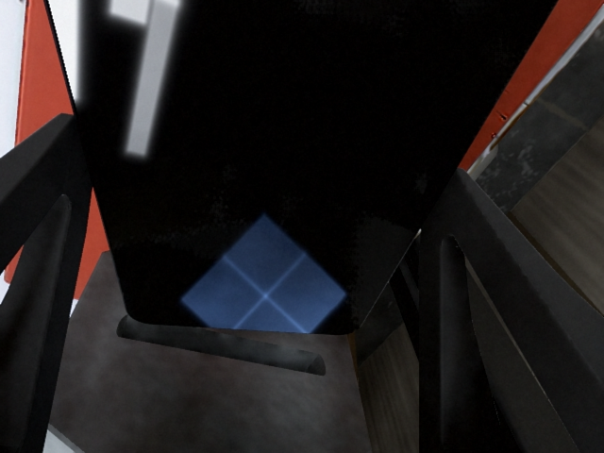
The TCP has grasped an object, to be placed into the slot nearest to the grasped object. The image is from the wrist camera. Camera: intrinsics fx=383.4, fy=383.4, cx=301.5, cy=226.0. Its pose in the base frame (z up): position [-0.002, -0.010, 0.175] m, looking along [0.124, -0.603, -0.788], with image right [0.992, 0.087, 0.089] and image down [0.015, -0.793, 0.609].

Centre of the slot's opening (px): (231, 346)
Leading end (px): (247, 322)
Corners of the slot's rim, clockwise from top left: (122, 312), (323, 354), (326, 376), (114, 336)
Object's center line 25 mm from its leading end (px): (255, 281)
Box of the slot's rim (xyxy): [114, 312, 326, 376]
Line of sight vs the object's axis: 29°
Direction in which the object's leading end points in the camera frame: [-0.19, 0.68, 0.71]
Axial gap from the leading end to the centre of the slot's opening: 17.5 mm
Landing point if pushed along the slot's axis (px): (231, 351)
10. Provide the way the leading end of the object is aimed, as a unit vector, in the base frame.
[-0.09, -0.98, -0.16]
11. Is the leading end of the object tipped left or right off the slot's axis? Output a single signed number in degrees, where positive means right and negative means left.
10
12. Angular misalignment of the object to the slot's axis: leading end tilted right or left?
Right
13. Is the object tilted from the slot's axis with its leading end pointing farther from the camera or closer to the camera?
Farther
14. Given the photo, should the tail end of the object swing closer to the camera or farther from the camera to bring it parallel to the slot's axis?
Farther
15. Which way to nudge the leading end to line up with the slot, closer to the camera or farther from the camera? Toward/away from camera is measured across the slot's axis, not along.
Farther
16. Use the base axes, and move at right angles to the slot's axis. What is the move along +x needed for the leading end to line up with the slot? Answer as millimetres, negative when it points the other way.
-0.1
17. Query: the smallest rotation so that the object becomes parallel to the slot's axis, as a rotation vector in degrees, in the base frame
[-9, 3, -15]
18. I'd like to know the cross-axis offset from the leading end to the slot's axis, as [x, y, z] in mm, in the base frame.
[-0.1, 0.0, -2.0]
